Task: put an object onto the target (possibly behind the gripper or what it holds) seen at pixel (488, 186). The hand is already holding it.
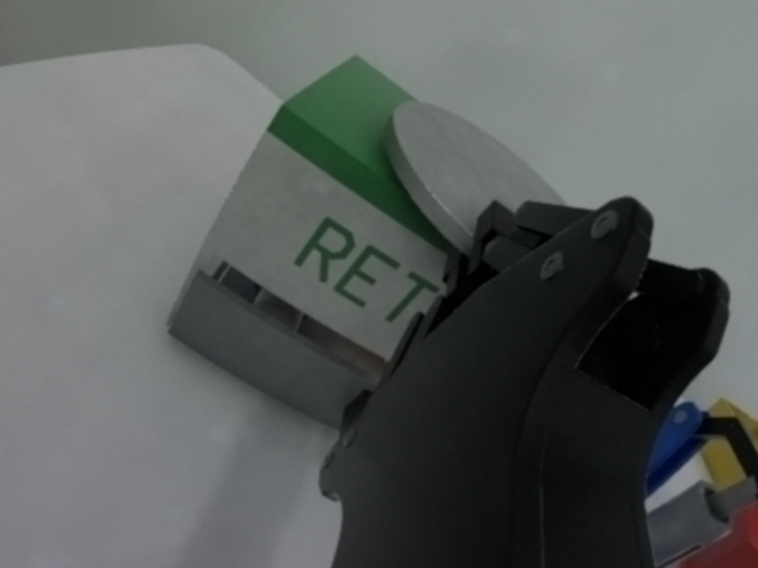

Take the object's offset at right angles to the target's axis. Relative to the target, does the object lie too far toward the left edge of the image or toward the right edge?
It lies too far toward the right edge.
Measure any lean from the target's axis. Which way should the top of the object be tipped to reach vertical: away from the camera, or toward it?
away
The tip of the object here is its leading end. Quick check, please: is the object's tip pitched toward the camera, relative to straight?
No
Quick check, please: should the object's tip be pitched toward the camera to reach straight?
Yes
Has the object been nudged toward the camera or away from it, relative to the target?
Toward it
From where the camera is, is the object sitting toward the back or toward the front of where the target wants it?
front
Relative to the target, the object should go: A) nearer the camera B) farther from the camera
B
